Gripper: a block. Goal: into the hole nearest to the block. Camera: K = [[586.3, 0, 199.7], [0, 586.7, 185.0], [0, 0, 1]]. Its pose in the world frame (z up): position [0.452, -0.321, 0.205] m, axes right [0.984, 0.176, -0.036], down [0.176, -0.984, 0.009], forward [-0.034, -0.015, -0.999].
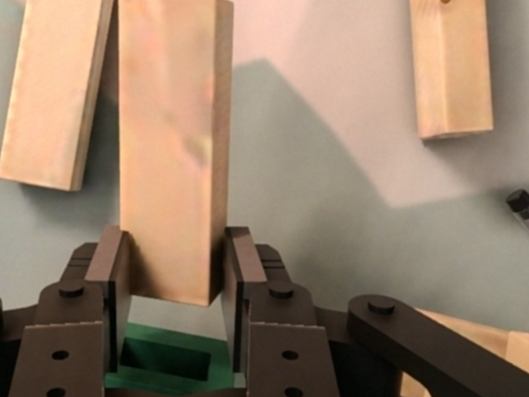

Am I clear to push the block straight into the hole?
Not yet. Swing the block's tail end 8° right, pivoting on its leading end. Roll it 15° counterclockwise, as seen from its tail end. Then slide it straight in.
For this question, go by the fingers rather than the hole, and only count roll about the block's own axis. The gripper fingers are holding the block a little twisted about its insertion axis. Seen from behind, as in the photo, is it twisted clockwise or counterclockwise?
Clockwise
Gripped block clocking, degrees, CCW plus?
-21°
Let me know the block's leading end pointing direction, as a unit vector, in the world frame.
[0.14, -0.97, -0.20]
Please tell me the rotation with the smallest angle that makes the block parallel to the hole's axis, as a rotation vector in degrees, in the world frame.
[0, 2, -8]
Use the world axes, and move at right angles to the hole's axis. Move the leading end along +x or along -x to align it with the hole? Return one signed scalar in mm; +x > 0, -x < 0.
+0.4
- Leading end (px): (173, 291)
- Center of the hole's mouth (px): (163, 358)
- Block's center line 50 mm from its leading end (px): (176, 103)
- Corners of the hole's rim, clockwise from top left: (124, 336), (211, 353), (207, 382), (112, 363)
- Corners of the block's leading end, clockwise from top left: (119, 294), (142, 275), (225, 288), (209, 308)
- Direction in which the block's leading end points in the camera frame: [-0.02, 0.98, 0.21]
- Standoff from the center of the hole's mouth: 20.1 mm
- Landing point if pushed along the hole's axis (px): (162, 358)
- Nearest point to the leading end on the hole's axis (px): (175, 291)
